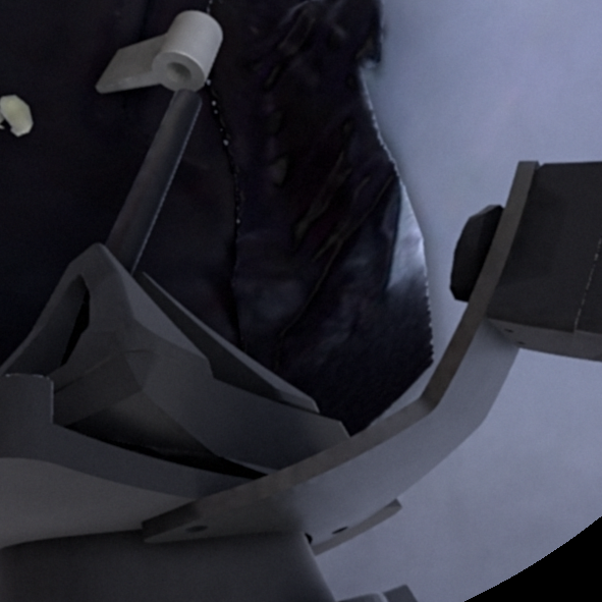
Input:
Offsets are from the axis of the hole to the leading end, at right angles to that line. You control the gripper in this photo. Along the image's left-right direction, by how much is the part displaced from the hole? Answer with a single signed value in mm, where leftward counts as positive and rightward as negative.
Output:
-8.9 mm
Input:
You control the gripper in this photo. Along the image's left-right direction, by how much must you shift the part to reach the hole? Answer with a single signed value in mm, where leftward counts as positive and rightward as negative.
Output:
+8.9 mm
